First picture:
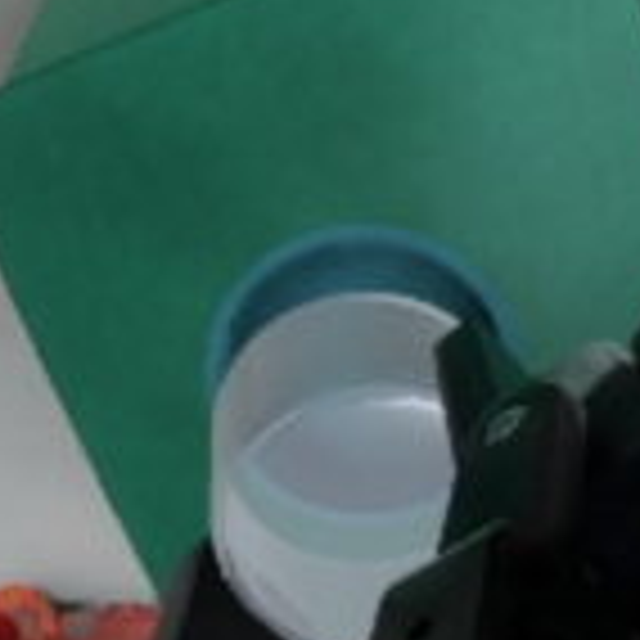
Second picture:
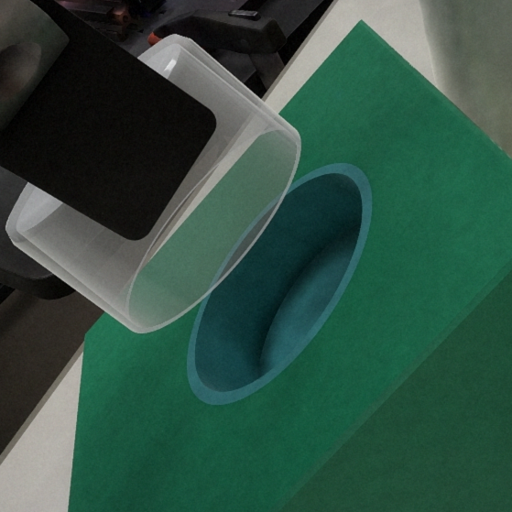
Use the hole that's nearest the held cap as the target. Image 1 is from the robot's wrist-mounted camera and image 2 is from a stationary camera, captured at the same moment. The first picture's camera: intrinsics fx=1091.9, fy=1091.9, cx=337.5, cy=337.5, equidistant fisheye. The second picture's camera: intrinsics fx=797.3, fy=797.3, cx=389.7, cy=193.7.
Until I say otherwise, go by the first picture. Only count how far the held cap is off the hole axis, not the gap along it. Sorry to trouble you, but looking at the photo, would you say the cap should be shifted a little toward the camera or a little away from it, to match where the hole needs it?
toward

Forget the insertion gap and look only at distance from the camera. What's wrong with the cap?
Too far from the camera.

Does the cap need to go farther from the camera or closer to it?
Closer to the camera, by 2 mm.

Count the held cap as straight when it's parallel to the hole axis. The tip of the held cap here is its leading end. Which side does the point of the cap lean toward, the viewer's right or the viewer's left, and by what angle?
The viewer's left, 4°

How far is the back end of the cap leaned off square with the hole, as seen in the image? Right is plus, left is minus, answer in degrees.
4°

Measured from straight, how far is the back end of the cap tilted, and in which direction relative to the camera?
3°, away from the camera

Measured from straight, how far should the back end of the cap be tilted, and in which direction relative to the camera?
3°, toward the camera
